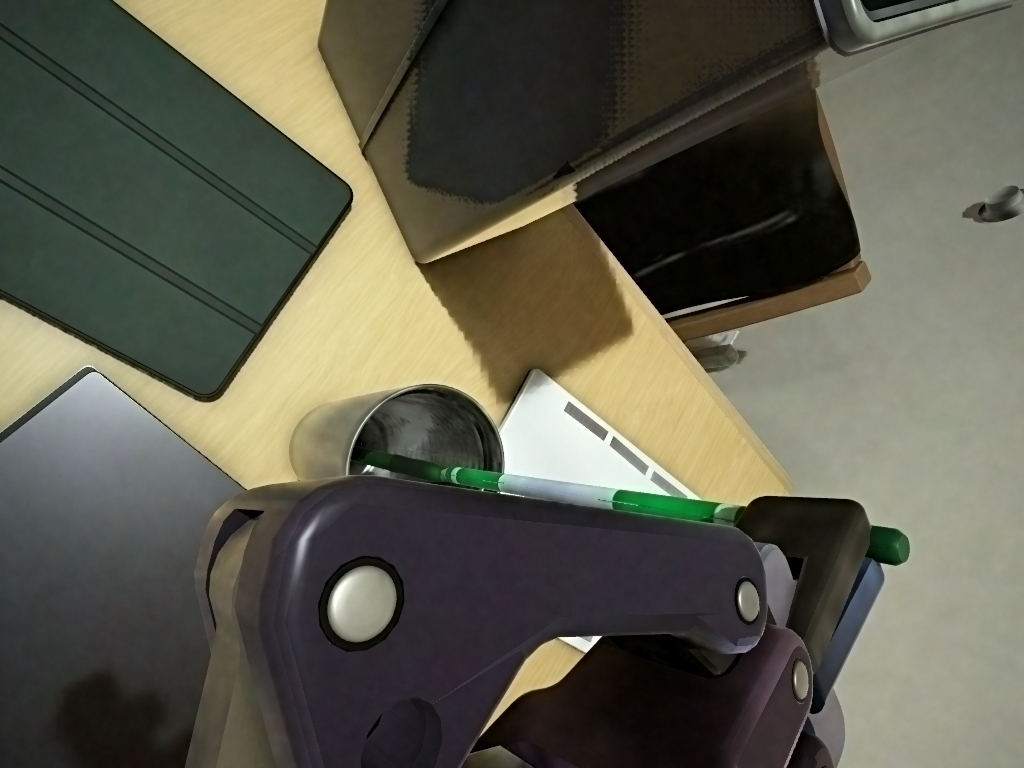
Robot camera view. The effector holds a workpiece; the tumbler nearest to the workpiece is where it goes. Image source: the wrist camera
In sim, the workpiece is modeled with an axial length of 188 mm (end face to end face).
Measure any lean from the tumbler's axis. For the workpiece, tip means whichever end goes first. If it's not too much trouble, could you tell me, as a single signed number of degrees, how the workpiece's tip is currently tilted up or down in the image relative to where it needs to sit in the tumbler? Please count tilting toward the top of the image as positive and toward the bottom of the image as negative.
-2°
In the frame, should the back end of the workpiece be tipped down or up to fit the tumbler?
down
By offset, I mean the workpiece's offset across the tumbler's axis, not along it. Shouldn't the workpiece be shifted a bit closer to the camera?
Yes
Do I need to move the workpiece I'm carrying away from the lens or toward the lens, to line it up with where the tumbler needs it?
I need to move it toward the lens.
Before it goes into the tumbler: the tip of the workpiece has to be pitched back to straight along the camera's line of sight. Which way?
Away from the lens
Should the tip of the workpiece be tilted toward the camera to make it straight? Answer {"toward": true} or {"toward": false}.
{"toward": false}
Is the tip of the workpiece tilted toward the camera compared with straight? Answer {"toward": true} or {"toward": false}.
{"toward": true}
